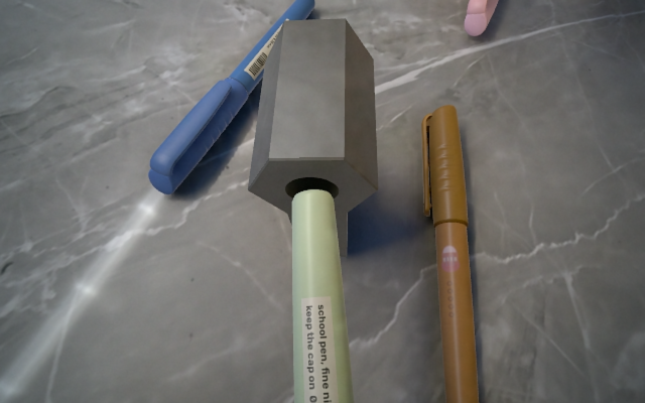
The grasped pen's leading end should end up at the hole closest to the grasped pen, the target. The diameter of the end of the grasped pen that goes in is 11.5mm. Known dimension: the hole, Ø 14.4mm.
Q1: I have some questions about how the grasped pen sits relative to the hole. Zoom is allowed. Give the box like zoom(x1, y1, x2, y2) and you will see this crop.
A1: zoom(130, 40, 440, 350)
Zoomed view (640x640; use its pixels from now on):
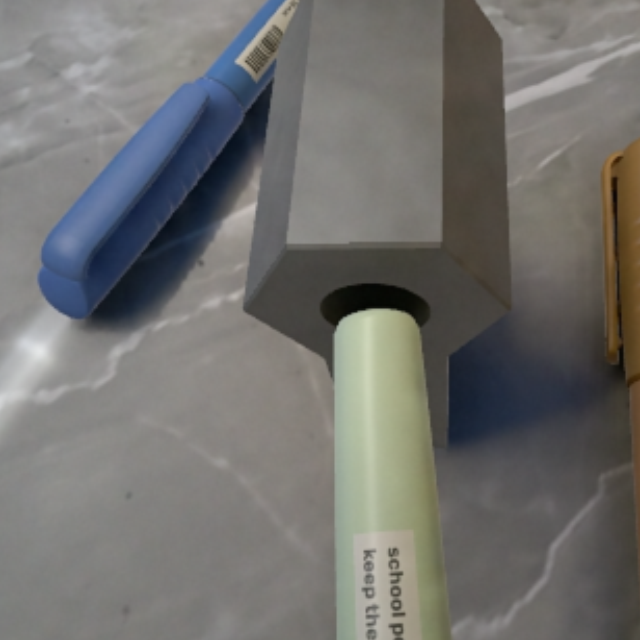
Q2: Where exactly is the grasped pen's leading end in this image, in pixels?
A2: (376, 319)
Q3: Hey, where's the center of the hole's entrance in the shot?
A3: (375, 311)
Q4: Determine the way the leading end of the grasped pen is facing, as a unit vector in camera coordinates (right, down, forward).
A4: [-0.06, -0.93, 0.36]
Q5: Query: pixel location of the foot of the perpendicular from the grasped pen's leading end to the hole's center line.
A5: (373, 355)
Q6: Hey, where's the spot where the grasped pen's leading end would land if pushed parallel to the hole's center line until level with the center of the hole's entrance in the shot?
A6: (378, 272)
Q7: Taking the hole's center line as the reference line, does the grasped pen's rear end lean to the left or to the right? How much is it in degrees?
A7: Right, 6°
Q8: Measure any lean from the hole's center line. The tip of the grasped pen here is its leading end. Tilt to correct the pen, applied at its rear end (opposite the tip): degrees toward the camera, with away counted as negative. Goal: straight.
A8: 5°
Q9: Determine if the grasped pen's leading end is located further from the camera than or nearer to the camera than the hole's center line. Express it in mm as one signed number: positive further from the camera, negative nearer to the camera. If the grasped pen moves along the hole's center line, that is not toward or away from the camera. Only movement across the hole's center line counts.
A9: -9.9
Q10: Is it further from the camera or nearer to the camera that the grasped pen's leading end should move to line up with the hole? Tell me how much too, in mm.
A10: Further, 9.9 mm
